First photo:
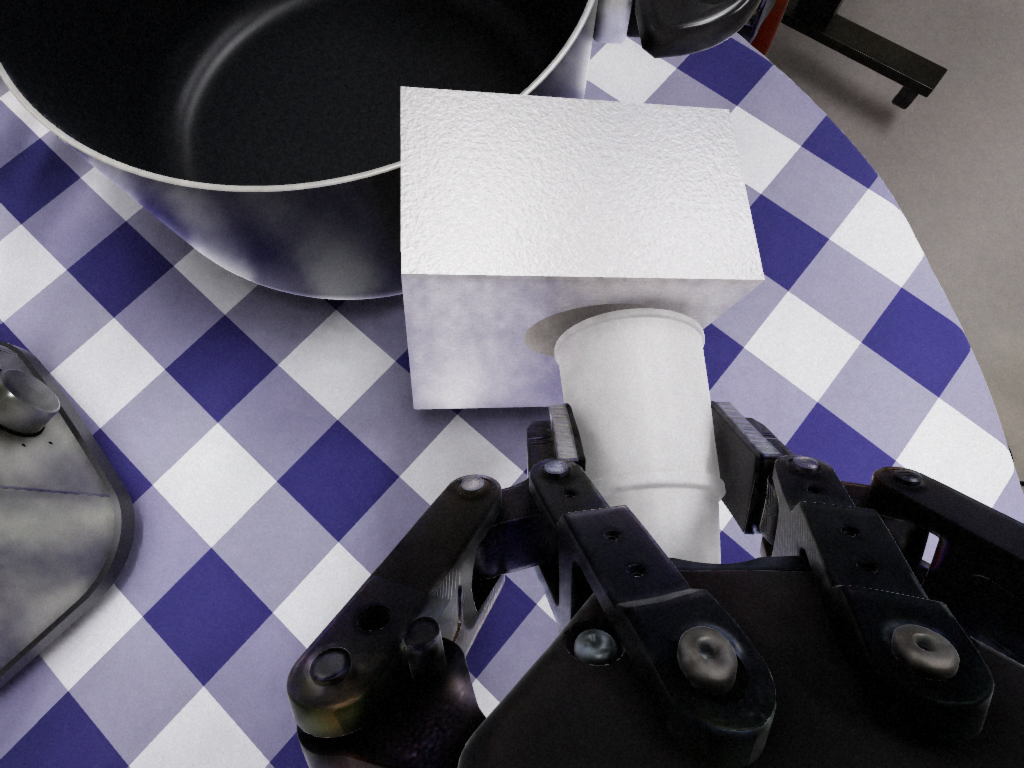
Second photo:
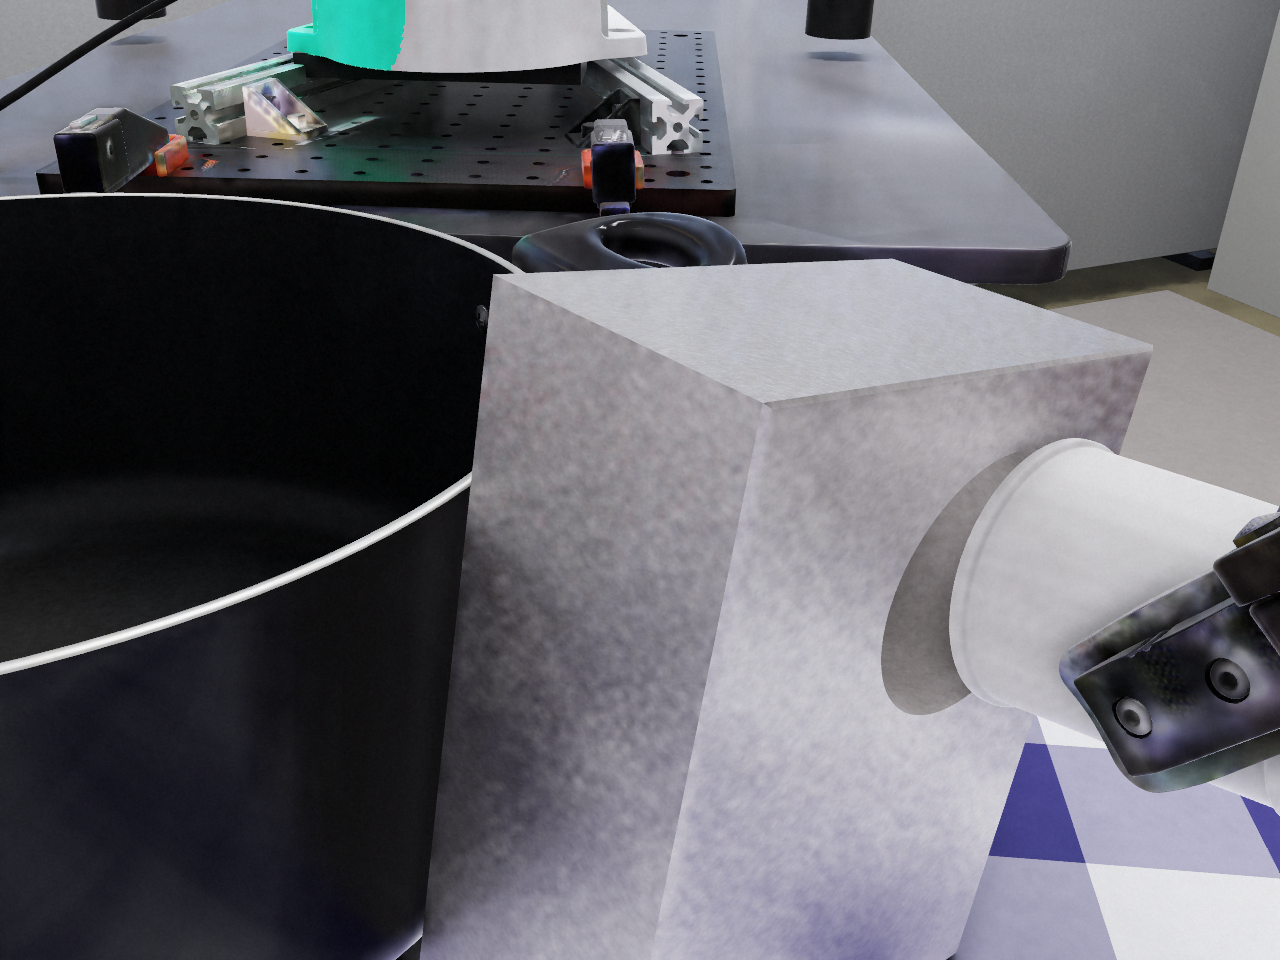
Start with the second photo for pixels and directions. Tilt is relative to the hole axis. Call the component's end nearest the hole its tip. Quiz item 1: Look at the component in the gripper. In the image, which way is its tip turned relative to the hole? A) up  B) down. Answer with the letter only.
B
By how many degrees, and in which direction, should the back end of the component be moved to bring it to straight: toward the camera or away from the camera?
7°, away from the camera
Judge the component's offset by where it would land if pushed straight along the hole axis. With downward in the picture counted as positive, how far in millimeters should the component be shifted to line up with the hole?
+6 mm
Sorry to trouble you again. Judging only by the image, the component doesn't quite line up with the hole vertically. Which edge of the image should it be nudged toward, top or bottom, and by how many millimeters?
Bottom, 6 mm
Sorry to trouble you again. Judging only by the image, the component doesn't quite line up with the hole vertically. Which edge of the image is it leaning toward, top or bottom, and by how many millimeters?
Top, 6 mm
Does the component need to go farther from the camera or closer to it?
Closer to the camera, by 6 mm.
